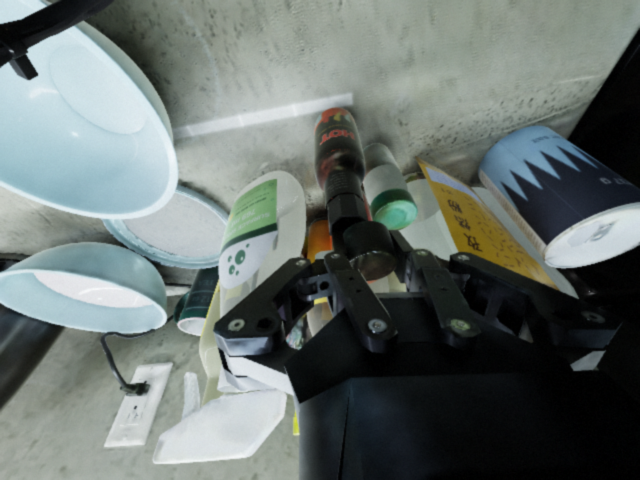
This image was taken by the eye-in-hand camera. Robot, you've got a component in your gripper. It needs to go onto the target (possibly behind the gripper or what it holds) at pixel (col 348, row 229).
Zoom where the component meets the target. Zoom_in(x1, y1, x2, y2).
zoom_in(320, 190, 450, 320)
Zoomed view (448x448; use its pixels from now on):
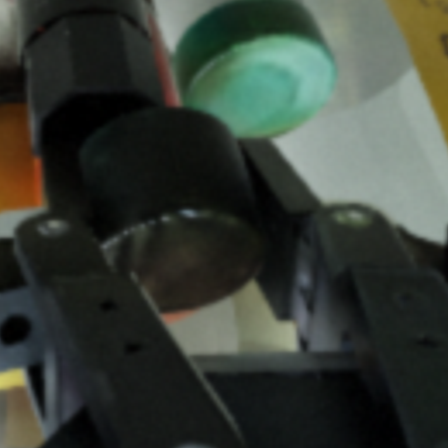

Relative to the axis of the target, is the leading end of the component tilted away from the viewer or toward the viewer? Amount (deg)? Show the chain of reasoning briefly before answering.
Leading end at (154, 165)
20 mm back along its center line: (171, 244)
If it were straight, that would be at (171, 245)
The difference has a component of 1.1 px toward the viewer
At about 2.99 px/mm, that's 1.1 / 2.99 = 0.4 mm
Its rear end leans asin(0.4 / 20) = 1° that way, so its leading end points away from the viewer
Answer: Away, 1°

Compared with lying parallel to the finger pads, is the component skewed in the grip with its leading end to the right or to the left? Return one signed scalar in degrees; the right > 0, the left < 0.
-1

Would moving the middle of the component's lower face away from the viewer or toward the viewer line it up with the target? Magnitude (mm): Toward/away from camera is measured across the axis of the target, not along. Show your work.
Leading end at (154, 165), target at (98, 134)
Gap along the axis ≈ 4.5 mm
Pushed straight on, it lands at (151, 149)
Its miss has a component of 24.0 px away from the viewer
Scale that way ≈ 3.22 px/mm
Offset = 24.0 / 3.22 = 7.5 mm
Answer: Toward, 7.5 mm

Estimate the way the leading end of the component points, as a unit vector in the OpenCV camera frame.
[-0.03, -0.75, 0.67]
